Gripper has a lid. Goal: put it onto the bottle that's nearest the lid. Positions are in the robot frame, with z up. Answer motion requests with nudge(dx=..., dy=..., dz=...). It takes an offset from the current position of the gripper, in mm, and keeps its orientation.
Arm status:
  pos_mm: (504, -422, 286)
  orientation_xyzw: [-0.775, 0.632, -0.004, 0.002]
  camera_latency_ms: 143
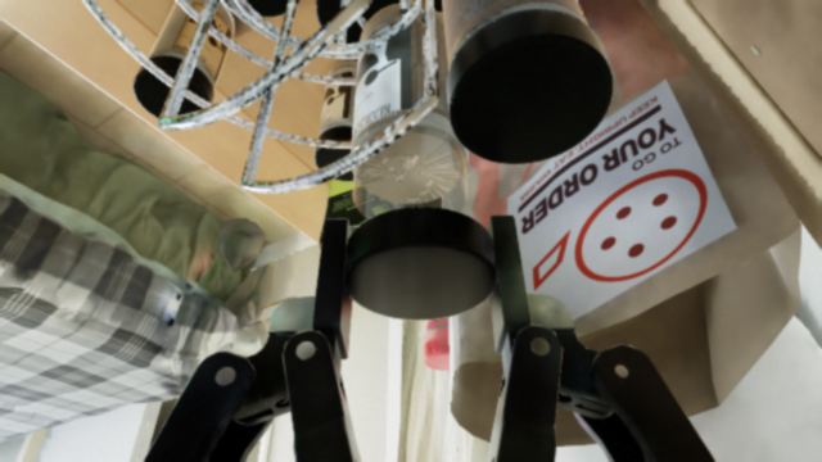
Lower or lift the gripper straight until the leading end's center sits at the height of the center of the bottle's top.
nudge(dx=0, dy=0, dz=-37)
